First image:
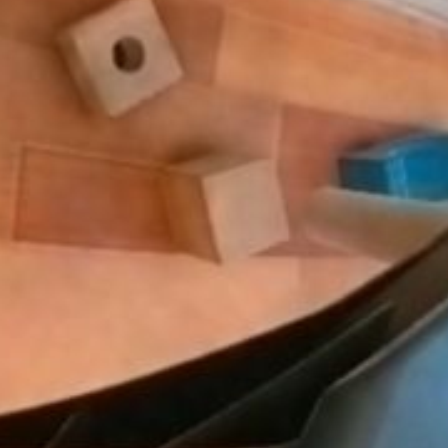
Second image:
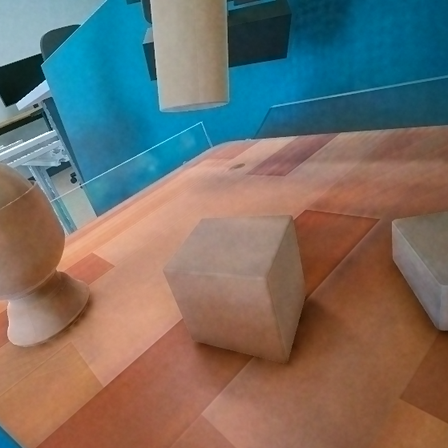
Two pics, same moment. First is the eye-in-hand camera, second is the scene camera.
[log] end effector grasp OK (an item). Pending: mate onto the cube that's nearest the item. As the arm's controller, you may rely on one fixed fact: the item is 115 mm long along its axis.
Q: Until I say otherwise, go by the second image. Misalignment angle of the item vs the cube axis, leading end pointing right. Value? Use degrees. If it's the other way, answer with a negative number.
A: -14

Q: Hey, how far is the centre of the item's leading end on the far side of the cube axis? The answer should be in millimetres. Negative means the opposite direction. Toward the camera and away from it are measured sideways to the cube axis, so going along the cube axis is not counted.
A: -2

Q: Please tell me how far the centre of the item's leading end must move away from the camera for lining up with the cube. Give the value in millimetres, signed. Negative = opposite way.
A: 2

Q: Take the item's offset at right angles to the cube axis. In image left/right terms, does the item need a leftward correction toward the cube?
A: Yes

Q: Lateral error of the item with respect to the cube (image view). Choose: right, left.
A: Right

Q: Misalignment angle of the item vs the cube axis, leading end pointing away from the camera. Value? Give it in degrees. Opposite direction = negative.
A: -12

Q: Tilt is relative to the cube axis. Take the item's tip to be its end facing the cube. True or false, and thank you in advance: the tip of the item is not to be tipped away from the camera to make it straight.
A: False
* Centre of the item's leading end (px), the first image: (326, 214)
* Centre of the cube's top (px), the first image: (247, 209)
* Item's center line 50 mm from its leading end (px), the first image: (417, 231)
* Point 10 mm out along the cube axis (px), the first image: (266, 213)
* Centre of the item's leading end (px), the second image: (193, 108)
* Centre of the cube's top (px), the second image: (226, 241)
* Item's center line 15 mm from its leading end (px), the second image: (190, 32)
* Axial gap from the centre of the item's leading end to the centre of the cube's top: 38 mm
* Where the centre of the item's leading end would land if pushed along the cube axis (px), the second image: (233, 243)
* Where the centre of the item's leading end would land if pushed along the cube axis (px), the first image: (249, 201)

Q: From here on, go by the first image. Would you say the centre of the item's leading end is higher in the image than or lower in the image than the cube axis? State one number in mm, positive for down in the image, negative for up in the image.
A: -3
